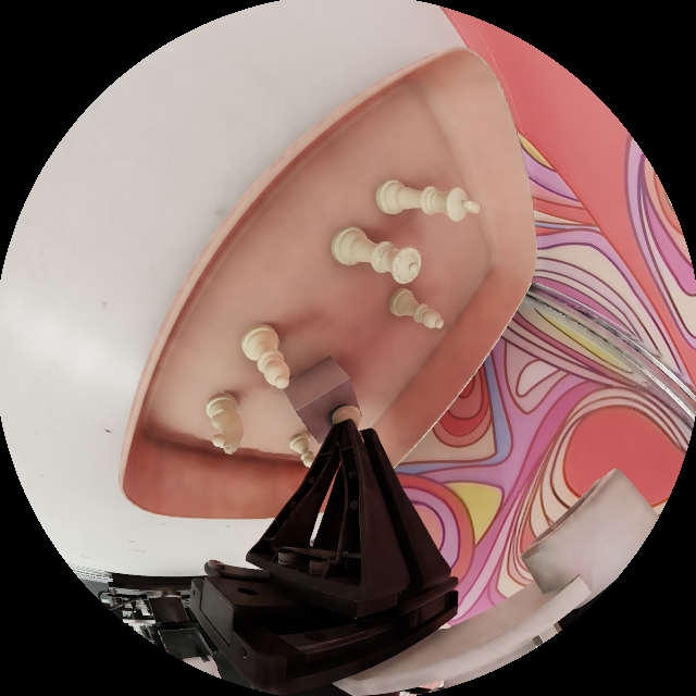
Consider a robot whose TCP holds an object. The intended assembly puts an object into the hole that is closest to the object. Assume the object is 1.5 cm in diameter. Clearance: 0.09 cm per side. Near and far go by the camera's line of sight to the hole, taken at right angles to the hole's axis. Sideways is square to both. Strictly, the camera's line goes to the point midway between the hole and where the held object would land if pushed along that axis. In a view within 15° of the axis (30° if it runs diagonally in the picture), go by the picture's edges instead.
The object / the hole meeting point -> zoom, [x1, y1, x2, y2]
[270, 340, 380, 450]
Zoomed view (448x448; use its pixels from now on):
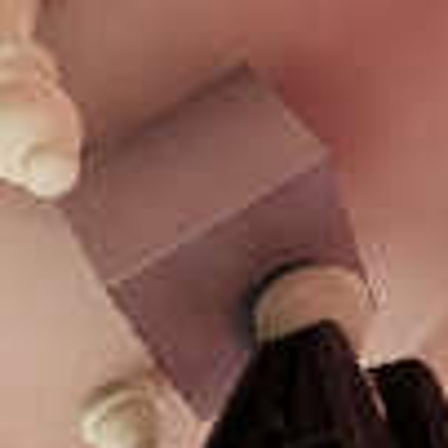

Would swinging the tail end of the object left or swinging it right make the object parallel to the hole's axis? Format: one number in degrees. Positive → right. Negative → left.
15

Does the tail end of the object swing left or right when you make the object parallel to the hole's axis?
Right

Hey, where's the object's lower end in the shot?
x=311, y=307

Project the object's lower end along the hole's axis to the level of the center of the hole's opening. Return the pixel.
x=290, y=280

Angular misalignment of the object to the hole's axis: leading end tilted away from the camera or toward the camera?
Away

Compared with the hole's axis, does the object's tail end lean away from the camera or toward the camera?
Toward

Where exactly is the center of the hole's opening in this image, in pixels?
x=282, y=306

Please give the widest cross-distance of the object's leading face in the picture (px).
115

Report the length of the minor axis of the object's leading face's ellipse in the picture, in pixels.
78

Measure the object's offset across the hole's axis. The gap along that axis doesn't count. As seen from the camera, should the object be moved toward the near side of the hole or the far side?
far
